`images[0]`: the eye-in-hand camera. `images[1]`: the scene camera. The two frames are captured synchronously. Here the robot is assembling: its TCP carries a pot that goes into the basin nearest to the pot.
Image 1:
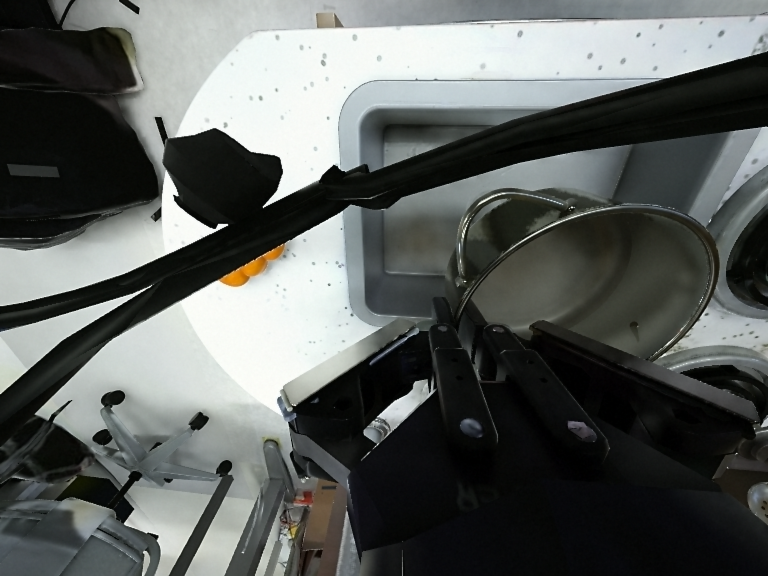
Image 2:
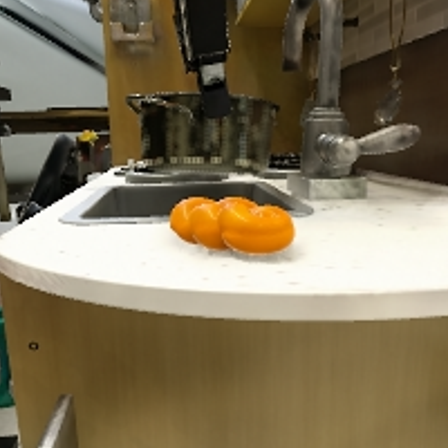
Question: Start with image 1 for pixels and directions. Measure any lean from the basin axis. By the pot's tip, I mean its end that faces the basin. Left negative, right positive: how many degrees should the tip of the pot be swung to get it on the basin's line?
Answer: 6.3°
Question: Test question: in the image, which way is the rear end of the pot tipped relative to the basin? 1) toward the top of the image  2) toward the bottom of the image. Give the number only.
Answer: 2
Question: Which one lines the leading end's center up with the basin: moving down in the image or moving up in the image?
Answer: up
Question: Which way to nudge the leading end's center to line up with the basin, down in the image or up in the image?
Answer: up
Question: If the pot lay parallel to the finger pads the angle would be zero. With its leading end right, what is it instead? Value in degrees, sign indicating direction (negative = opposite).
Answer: -4.0
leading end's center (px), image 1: [524, 268]
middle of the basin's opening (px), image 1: [512, 234]
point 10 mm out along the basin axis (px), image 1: [516, 239]
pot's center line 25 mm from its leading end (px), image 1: [541, 287]
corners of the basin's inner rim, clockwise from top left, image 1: [357, 107], [748, 106], [629, 329], [364, 315]
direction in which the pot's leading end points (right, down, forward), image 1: [-0.02, -0.55, 0.83]
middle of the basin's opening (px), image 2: [186, 195]
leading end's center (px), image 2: [205, 173]
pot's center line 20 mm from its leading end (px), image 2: [205, 151]
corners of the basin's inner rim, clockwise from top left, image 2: [75, 219], [113, 186], [253, 181], [300, 211]
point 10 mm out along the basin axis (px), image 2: [185, 185]
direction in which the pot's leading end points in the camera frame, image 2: [-0.04, 0.99, 0.12]
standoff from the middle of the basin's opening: 19 mm
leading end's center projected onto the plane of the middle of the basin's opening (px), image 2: [205, 194]
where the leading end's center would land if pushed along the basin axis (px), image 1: [516, 257]
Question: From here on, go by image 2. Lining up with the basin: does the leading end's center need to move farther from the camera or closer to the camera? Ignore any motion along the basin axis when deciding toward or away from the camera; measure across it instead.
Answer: closer
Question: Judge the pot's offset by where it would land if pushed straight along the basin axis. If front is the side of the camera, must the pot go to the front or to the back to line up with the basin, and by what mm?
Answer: To the front, 7 mm.
